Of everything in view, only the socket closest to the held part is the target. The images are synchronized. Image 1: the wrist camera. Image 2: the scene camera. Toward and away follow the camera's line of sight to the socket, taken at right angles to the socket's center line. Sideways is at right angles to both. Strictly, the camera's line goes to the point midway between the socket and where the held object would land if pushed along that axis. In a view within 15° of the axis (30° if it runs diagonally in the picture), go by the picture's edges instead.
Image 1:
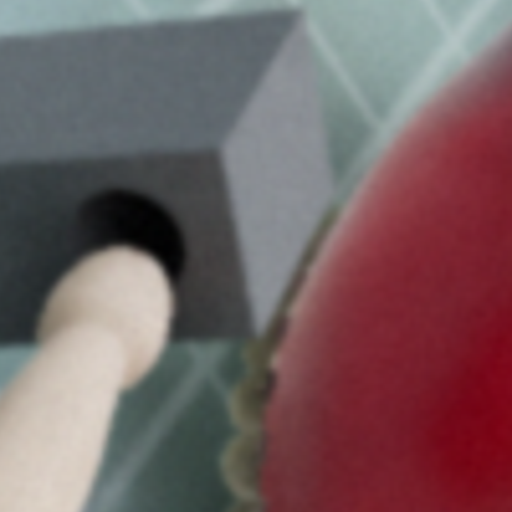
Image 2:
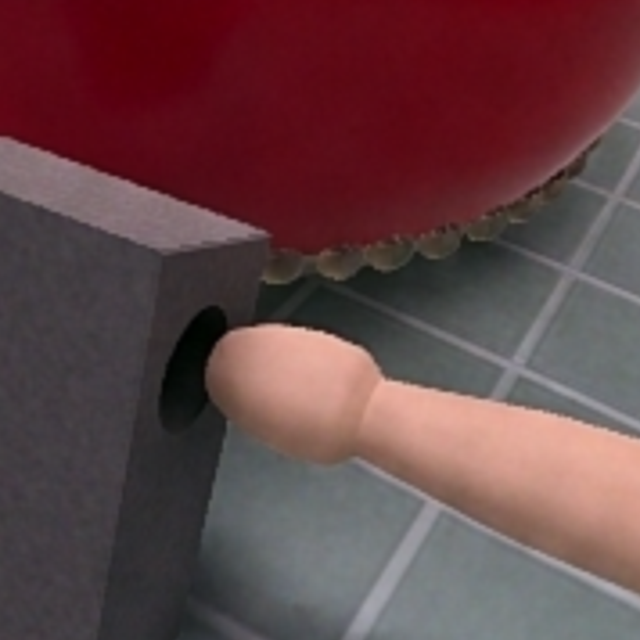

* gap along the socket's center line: 0.7 mm
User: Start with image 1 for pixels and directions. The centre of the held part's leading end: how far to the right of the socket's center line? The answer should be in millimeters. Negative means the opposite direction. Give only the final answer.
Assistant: 2.4
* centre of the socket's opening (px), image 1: (124,245)
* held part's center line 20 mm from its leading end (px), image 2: (382,422)
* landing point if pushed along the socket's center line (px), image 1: (134,269)
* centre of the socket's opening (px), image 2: (195,371)
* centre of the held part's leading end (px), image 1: (132,272)
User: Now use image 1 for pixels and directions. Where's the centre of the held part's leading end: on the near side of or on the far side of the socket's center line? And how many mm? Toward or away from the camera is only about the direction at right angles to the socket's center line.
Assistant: 2.3 mm to the far side
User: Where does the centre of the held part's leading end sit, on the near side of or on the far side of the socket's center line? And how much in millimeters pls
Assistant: 2.3 mm to the far side
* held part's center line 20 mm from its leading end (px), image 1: (82,364)
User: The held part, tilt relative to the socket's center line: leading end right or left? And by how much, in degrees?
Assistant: 1° left
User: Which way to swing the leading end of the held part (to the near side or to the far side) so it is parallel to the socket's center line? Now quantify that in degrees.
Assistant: 1° to the near side
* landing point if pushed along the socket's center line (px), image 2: (210,360)
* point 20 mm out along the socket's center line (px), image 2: (366,437)
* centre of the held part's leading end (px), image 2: (215,362)
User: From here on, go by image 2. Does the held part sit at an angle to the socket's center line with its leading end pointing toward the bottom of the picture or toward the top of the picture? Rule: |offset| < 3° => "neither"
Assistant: neither
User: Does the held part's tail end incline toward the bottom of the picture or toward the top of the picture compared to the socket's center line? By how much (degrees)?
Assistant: 1° up
